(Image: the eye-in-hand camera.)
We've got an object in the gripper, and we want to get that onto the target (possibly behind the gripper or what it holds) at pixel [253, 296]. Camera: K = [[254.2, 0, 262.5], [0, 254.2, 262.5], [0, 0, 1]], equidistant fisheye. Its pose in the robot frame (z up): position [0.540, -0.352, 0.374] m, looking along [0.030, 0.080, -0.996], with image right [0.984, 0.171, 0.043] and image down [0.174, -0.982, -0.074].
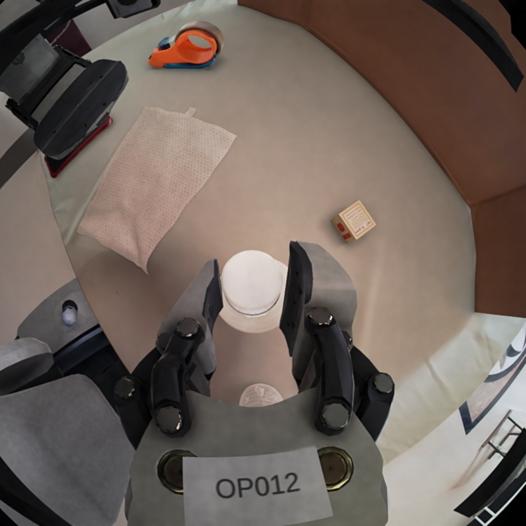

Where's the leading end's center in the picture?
(252, 287)

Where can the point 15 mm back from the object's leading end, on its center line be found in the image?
(251, 281)

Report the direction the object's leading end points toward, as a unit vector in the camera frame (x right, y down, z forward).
[-0.02, 0.30, 0.95]

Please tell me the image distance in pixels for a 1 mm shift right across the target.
1.7

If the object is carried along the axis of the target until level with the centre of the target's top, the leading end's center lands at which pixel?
(252, 287)

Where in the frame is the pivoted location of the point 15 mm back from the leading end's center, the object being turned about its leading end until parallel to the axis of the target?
(252, 288)

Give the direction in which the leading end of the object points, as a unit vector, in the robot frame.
[0.06, -0.23, -0.97]

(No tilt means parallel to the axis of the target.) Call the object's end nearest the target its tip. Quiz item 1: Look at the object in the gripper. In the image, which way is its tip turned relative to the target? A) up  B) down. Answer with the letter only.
B

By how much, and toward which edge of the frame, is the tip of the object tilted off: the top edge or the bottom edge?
13° toward the bottom edge

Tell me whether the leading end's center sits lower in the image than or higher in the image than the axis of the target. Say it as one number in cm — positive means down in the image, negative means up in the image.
-0.5

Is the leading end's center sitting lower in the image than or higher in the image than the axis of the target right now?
Higher

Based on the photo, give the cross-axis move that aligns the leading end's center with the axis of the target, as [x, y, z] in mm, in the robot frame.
[1.9, -5.0, 0.0]

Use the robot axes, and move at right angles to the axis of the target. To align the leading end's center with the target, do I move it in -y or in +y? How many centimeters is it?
-y, 0.5 cm

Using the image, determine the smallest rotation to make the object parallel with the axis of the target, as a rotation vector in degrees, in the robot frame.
[13, 4, 0]

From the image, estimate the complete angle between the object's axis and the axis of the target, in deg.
13 deg
